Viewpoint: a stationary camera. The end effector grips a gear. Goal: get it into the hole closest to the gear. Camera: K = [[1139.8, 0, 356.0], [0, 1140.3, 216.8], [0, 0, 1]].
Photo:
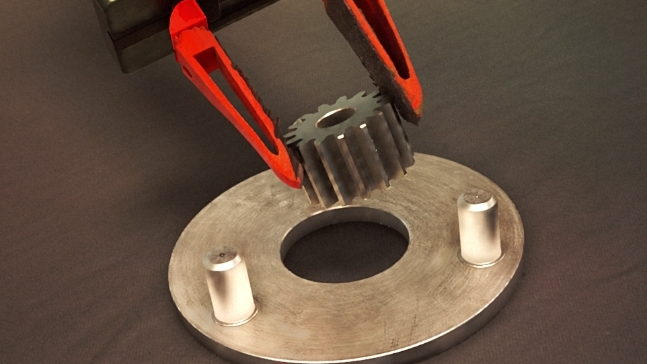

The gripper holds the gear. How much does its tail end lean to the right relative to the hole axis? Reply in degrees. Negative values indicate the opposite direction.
-13.8
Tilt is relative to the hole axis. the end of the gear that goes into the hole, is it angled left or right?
right
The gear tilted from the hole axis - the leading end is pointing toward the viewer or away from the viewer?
toward
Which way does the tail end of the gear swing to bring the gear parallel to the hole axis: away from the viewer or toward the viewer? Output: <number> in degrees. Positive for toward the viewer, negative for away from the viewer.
+10.3
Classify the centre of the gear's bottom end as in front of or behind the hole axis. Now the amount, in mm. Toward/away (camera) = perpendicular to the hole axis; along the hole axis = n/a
in front, 3.9 mm
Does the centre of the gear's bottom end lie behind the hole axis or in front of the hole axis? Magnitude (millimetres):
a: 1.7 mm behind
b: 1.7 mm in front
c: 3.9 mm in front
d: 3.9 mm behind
c
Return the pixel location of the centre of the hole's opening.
(344,242)
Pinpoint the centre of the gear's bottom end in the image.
(361,178)
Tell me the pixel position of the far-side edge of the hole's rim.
(339,206)
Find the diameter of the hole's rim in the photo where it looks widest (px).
131 px
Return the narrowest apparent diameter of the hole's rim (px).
75 px
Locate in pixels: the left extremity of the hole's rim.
(279,252)
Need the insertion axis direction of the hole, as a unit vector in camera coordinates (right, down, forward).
[0.12, 0.82, 0.56]
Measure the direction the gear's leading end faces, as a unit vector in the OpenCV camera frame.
[0.37, 0.84, 0.39]
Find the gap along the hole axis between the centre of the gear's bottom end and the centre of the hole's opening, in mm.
30.2 mm
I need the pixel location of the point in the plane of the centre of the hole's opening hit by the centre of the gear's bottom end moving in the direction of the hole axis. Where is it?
(370,244)
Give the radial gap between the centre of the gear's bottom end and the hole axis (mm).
10.7 mm
